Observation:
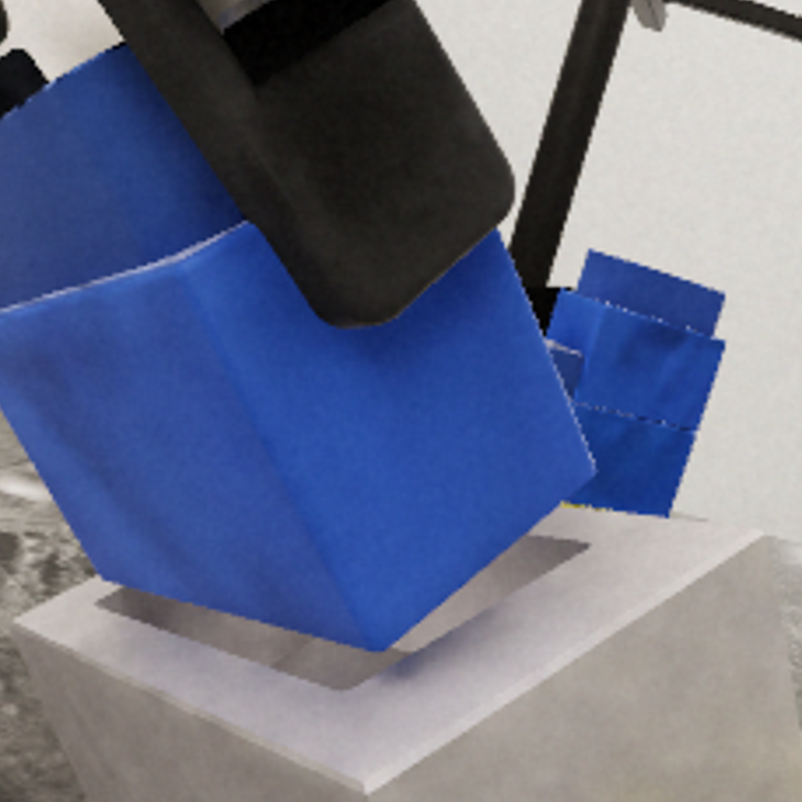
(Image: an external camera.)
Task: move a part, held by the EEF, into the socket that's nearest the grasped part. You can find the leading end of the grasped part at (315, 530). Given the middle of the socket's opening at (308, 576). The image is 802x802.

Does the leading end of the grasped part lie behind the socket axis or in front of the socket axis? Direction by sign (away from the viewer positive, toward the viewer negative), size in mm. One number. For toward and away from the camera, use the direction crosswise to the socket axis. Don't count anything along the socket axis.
-5.7
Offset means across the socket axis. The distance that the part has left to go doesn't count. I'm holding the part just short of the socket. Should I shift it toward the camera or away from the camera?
I should shift it away from the camera.
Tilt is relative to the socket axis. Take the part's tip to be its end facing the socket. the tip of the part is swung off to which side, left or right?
right
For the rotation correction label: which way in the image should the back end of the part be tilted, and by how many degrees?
Right, 8°
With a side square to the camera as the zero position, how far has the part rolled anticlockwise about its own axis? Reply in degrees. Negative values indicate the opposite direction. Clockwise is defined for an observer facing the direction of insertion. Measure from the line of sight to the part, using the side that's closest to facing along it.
27
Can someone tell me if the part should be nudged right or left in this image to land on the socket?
It should be nudged left.
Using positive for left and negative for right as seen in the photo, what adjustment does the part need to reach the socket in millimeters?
+2.5 mm
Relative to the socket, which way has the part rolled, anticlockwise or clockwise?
anticlockwise
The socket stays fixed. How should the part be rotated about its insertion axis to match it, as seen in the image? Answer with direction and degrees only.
clockwise 2 degrees
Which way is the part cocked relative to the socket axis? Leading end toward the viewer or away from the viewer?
away
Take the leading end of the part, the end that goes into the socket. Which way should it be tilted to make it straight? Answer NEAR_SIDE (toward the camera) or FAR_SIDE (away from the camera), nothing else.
NEAR_SIDE
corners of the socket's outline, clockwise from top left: (90, 604), (286, 503), (596, 543), (344, 693)
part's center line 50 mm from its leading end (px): (109, 129)
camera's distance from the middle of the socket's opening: 14.5 cm
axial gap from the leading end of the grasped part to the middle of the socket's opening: 6.7 mm
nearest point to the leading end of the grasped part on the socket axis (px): (290, 525)
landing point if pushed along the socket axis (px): (333, 583)
